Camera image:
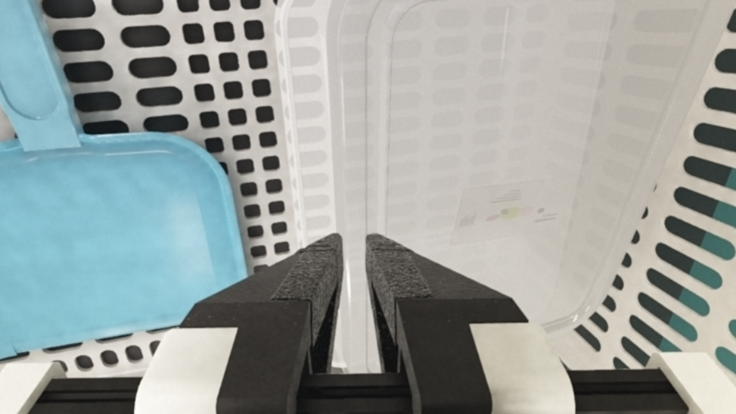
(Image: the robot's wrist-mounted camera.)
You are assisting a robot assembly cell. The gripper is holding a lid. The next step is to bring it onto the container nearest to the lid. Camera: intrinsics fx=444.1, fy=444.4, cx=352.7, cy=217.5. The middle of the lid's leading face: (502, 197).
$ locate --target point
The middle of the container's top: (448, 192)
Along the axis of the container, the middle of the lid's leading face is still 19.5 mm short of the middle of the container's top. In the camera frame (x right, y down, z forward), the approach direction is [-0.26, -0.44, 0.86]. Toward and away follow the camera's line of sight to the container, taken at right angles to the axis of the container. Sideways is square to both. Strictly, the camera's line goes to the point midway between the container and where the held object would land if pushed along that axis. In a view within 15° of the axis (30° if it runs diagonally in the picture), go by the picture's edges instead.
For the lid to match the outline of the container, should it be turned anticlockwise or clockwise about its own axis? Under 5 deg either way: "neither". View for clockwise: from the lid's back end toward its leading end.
neither
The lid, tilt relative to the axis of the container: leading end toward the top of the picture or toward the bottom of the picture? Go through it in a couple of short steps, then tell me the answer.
Leading end at (502, 197)
10 mm back along its center line: (516, 209)
If it were straight, that would be at (515, 207)
The difference has a component of 1.7 px toward the bottom of the picture
At about 2.46 px/mm, that's 1.7 / 2.46 = 0.7 mm
Its back end leans asin(0.7 / 10) = 4° that way, so its leading end points toward the top of the picture
Final answer: up
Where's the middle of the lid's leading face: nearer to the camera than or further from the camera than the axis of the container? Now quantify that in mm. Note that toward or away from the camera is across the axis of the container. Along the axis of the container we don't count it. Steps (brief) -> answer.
Leading end at (502, 197), container at (448, 192)
Gap along the axis ≈ 19.5 mm
Pushed straight on, it lands at (479, 181)
Its miss has a component of 17.0 px further from the camera
Scale that way ≈ 1.71 px/mm
Offset = 17.0 / 1.71 = 9.9 mm
Final answer: 9.9 mm further
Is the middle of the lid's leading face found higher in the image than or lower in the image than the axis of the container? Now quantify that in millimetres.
13.0 mm higher
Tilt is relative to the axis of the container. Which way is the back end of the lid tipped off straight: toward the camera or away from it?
The back end is tipped away from the camera.
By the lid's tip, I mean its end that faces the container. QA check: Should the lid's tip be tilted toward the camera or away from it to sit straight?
The tip should be tilted 8° away from the camera.
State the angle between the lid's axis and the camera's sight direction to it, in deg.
49
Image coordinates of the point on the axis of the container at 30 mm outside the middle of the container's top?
(480, 220)
